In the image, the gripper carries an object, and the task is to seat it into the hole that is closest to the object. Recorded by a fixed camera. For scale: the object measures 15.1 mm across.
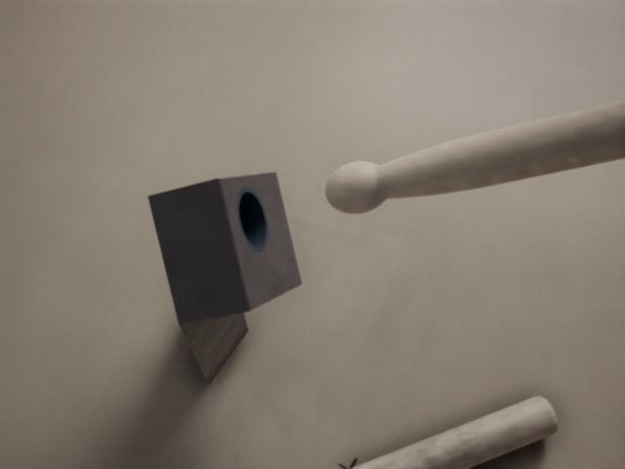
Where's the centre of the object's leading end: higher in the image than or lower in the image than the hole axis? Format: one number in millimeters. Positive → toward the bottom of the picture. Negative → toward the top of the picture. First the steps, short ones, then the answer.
Leading end at (326, 194), hole at (253, 219)
Gap along the axis ≈ 23.0 mm
Pushed straight in, it lands at (257, 210)
Its miss has a component of 7.5 px toward the top of the picture
Scale that way ≈ 3.29 px/mm
Offset = 7.5 / 3.29 = 2.3 mm
So: -2.3

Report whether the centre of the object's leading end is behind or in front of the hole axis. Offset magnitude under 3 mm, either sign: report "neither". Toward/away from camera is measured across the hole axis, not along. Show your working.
Leading end at (326, 194), hole at (253, 219)
Gap along the axis ≈ 23.0 mm
Pushed straight in, it lands at (257, 210)
Its miss has a component of 6.6 px away from the viewer
Scale that way ≈ 1.41 px/mm
Offset = 6.6 / 1.41 = 4.7 mm
So: Behind
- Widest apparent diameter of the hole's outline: 56 px
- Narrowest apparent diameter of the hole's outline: 24 px
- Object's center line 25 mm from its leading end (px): (407, 177)
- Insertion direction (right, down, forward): [-0.91, 0.19, 0.37]
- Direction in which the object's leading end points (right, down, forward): [-0.92, 0.18, 0.35]
